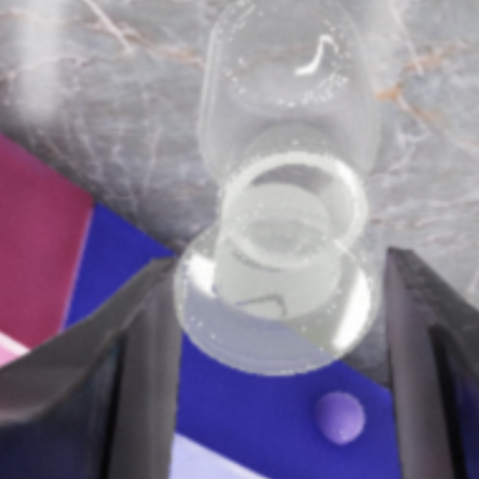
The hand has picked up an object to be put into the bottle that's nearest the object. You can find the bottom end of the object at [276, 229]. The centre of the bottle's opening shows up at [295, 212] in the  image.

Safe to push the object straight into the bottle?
No. Swing the object's tail end 4° to the far side, pivoting on its leading end. Move the object 4 mm right and 3 mm to the far side. Then slide it straight in.
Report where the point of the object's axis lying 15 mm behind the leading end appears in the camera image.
[276, 274]
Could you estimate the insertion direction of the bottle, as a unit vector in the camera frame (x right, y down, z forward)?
[-0.04, -0.60, 0.80]
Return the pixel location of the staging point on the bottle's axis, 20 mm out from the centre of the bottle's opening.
[299, 274]
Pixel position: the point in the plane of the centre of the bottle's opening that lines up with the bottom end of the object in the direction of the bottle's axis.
[275, 203]
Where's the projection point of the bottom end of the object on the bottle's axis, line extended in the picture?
[296, 239]
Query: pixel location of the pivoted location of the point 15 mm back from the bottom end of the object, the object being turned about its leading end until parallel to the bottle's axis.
[277, 278]
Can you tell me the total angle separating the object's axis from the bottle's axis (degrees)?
4
